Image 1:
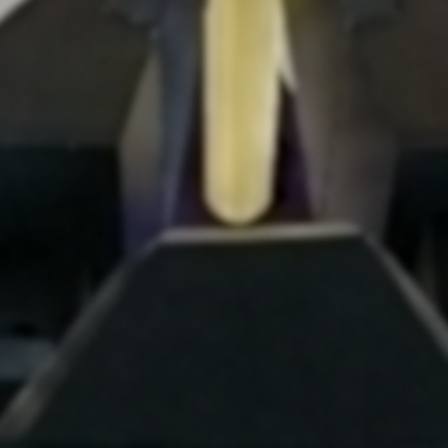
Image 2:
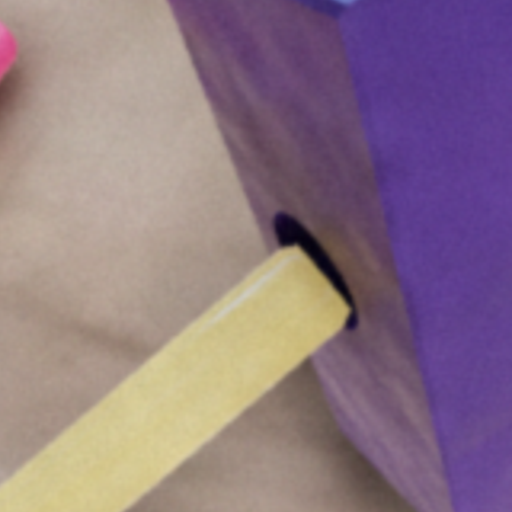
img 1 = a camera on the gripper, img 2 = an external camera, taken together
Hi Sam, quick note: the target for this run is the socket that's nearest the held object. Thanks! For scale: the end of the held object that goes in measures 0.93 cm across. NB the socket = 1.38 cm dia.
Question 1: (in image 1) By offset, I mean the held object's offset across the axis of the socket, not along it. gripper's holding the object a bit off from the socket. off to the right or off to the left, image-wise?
to the left

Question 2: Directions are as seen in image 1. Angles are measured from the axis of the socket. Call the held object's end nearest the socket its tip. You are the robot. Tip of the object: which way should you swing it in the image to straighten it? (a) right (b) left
b

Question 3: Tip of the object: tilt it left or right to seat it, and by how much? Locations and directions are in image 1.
Left by 2.6°

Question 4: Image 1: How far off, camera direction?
6.2 mm too close to the camera.

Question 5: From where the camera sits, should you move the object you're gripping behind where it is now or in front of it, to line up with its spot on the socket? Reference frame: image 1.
Behind

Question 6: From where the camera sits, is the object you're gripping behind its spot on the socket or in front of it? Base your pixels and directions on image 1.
In front

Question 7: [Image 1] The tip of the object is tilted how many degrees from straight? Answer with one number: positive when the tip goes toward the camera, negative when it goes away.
+15.0°
